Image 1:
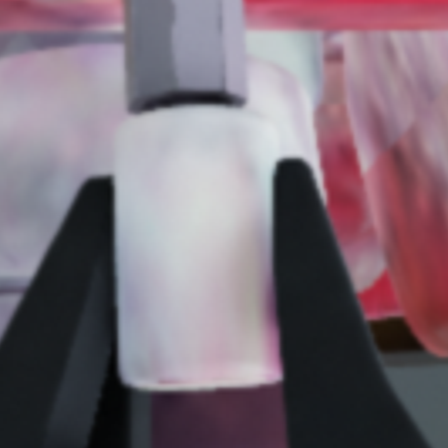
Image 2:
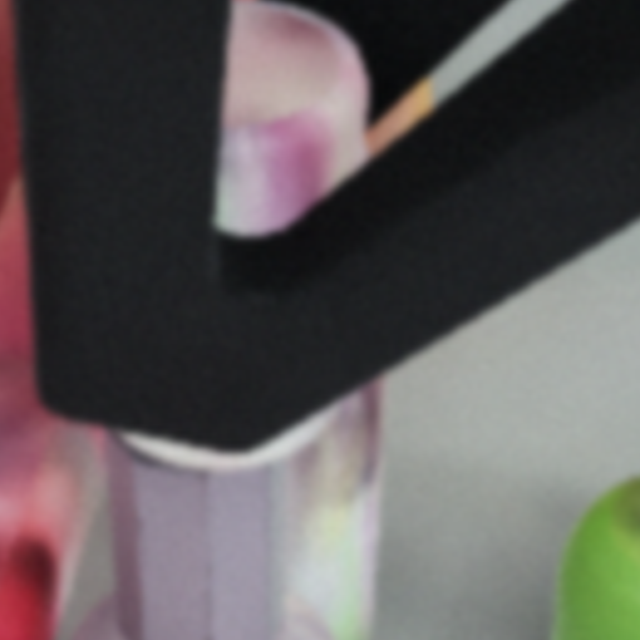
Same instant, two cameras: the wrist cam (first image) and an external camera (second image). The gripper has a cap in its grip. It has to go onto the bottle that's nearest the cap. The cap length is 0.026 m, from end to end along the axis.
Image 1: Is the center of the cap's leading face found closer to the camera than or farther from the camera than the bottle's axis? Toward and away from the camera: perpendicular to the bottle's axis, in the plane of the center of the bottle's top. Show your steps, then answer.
Image 1: leading end at [195, 126], bottle at [187, 106]
Image 2: leading end at [217, 391], bottle at [194, 411]
Let g be the gap along the axis, d the offset away from image 1's camera, and s the offset to the right in image 1
s ≈ 0.7 mm
In image 1 it looks 2.1 mm out along the axis: 0.96 g + 0.27 d = 2.1
In image 2 it looks 1.6 mm across the axis (right is positive): -1.0 d - 0.06 s = 1.6
Solving: g = 2.6 mm, d = -1.6 mm
Final answer: Closer

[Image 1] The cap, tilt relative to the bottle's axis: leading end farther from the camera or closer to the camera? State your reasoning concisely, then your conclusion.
If it were straight, the cap would be seen about 75° from end-on
It's seen about 74° from end-on
Its back end leans 75 - 74 = 1° closer to the camera, so its leading end points farther from the camera
Final answer: Farther
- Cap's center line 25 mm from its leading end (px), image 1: [205, 373]
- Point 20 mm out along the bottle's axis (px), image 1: [196, 298]
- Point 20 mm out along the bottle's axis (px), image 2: [187, 176]
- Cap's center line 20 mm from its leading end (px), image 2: [222, 146]
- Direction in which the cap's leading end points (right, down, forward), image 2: [0.07, 0.72, 0.69]
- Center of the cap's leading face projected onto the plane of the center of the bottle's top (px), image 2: [217, 418]
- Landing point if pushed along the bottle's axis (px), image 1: [194, 101]

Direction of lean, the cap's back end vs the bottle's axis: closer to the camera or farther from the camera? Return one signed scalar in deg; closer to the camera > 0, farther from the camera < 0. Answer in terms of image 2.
0

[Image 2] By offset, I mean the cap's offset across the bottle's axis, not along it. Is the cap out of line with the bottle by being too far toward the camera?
Yes

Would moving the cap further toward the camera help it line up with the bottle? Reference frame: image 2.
No
